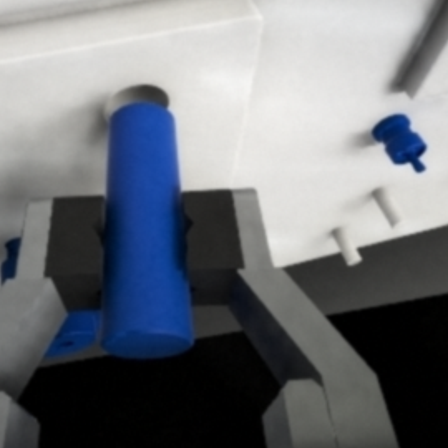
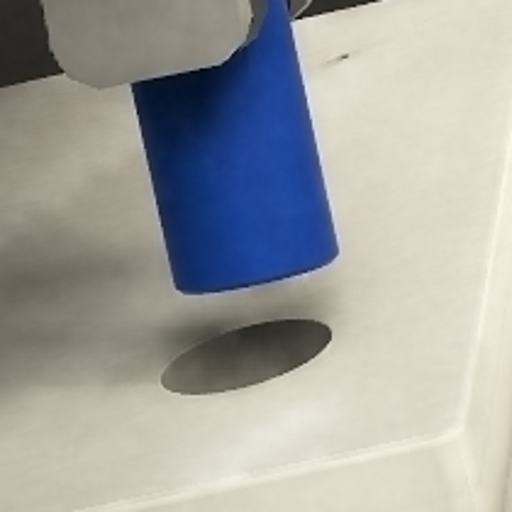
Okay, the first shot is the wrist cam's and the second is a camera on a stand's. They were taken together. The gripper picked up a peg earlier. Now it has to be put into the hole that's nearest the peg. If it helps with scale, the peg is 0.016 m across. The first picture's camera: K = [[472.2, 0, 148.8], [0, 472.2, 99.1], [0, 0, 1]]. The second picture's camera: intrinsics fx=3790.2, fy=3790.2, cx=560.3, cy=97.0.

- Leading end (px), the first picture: [141, 123]
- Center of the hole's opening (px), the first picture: [136, 108]
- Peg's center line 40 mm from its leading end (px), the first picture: [145, 292]
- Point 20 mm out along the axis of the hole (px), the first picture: [155, 173]
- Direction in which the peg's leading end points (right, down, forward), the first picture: [-0.03, -0.74, 0.67]
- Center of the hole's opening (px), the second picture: [245, 355]
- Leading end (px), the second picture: [258, 275]
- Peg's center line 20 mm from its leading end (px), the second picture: [214, 70]
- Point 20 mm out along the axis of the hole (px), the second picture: [189, 163]
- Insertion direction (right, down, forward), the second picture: [0.24, 0.93, 0.29]
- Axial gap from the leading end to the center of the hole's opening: 8 mm
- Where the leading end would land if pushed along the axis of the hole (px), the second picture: [279, 347]
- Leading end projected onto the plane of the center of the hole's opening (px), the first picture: [135, 100]

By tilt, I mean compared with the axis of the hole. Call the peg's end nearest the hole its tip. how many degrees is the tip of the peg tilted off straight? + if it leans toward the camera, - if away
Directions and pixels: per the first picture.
-3°

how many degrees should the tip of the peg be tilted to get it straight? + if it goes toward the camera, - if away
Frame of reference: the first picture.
+3°

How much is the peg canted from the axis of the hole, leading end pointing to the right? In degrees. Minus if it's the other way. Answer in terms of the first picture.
11

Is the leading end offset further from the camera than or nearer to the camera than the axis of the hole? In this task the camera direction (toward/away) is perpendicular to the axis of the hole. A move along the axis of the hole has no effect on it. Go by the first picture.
Nearer

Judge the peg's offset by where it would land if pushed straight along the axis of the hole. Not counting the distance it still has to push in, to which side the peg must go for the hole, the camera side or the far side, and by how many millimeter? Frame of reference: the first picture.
To the far side, 3 mm.
